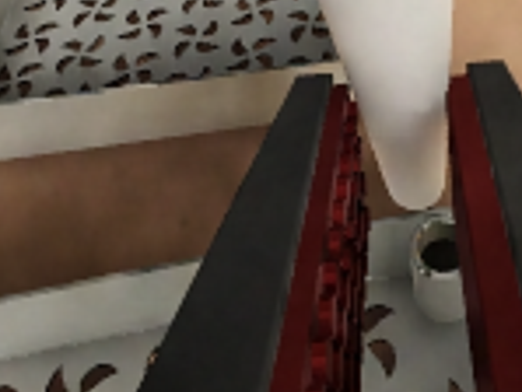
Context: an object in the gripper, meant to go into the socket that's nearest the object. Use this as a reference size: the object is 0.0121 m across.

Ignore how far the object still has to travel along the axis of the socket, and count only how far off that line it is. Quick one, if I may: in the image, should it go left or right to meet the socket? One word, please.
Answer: right
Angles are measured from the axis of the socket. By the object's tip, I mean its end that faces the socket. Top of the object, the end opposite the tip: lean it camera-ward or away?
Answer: Away
